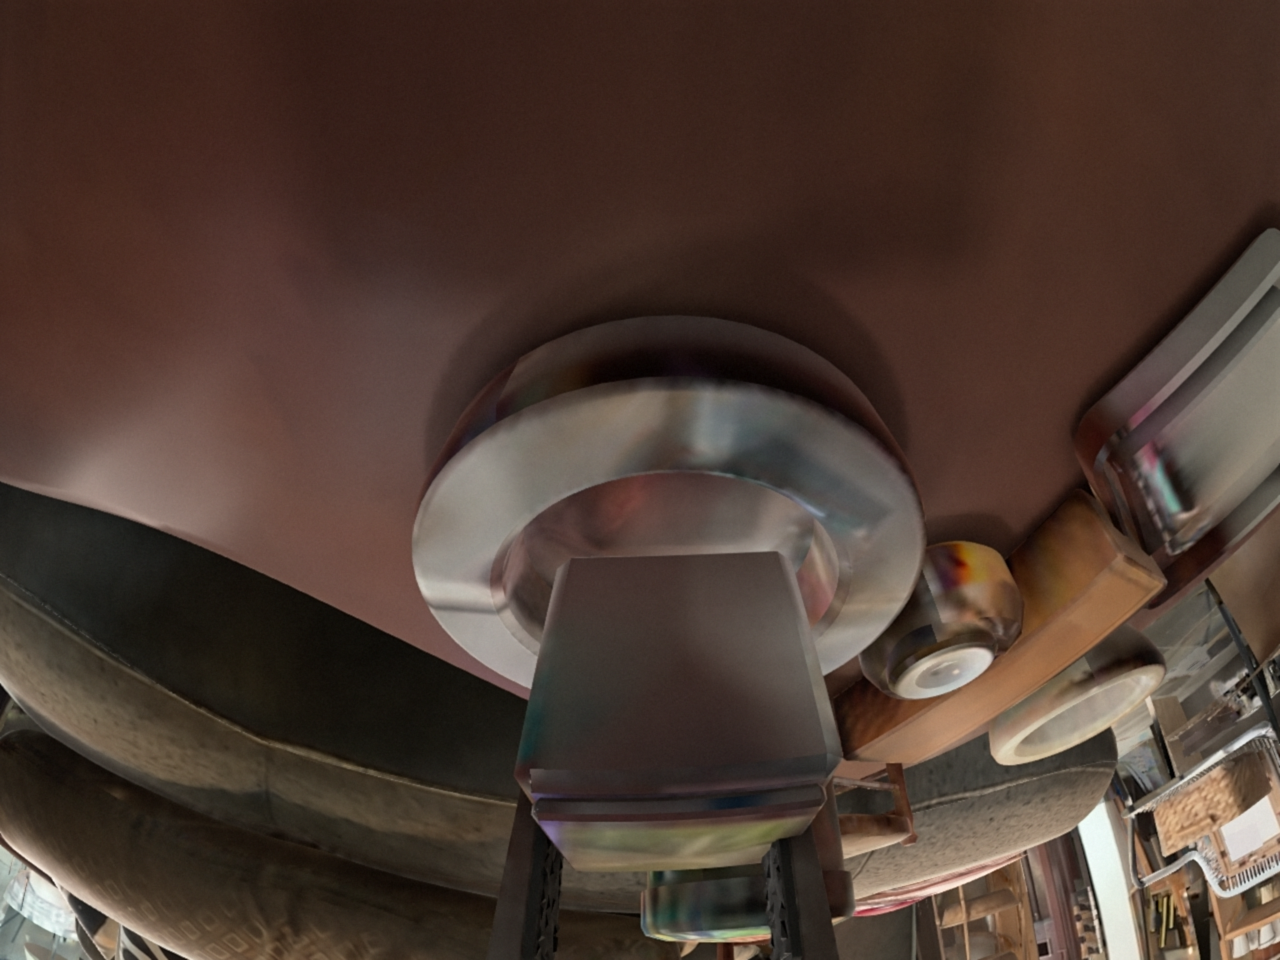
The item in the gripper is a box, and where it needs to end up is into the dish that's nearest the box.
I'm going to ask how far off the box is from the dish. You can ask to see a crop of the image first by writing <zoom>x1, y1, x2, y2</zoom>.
<zoom>350, 220, 1090, 960</zoom>
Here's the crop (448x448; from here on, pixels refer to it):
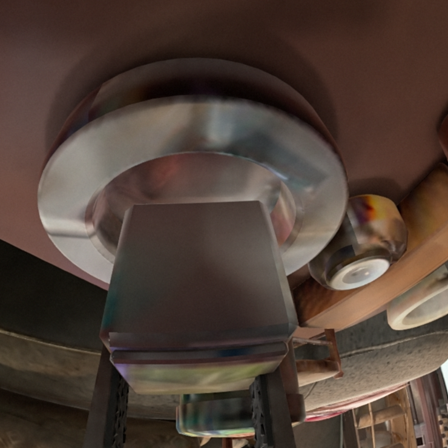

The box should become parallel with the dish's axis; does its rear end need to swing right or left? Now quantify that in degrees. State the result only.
1 degree left

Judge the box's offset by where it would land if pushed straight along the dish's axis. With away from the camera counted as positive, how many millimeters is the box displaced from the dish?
-8.1 mm

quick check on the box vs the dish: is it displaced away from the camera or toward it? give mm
toward the camera, 8.1 mm

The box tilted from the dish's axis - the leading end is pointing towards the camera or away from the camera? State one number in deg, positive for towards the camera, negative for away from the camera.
-2
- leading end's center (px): [194, 245]
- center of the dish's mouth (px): [194, 235]
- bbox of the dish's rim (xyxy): [86, 152, 301, 284]
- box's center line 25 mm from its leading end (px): [197, 294]
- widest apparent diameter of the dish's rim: 216 px
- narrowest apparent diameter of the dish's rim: 131 px
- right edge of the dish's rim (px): [300, 229]
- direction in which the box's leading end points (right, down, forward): [-0.01, -0.64, 0.77]
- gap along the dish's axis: 0.0116 m
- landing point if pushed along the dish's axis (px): [194, 225]
